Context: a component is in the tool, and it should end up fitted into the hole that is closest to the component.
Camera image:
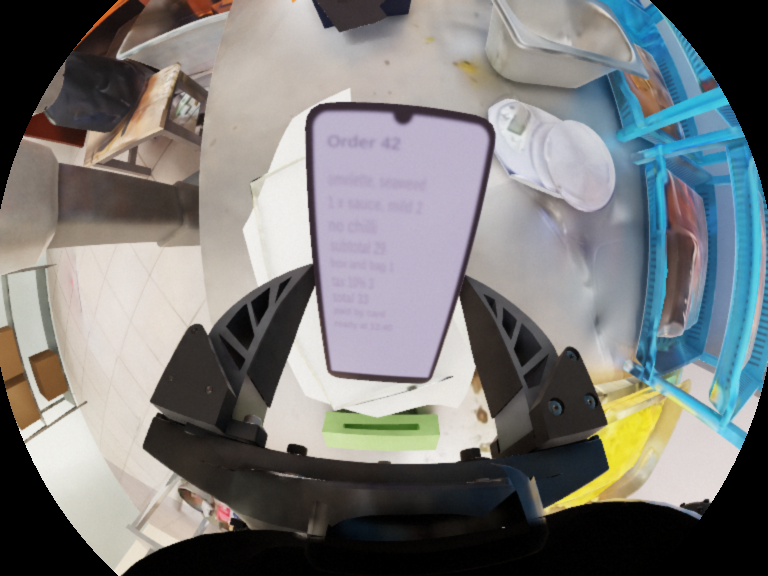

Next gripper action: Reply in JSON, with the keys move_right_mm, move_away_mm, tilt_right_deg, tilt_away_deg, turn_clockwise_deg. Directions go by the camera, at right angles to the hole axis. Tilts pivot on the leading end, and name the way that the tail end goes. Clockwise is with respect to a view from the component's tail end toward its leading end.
{"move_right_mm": 1.0, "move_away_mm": 13.5, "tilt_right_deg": -4, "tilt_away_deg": 9, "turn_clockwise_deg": 0}

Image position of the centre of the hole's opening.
(381, 426)

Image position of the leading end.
(378, 379)

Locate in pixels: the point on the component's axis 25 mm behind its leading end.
(380, 358)

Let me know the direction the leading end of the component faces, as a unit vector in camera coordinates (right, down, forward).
[-0.06, 0.79, 0.61]

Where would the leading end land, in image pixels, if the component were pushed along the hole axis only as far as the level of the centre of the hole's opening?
(380, 438)
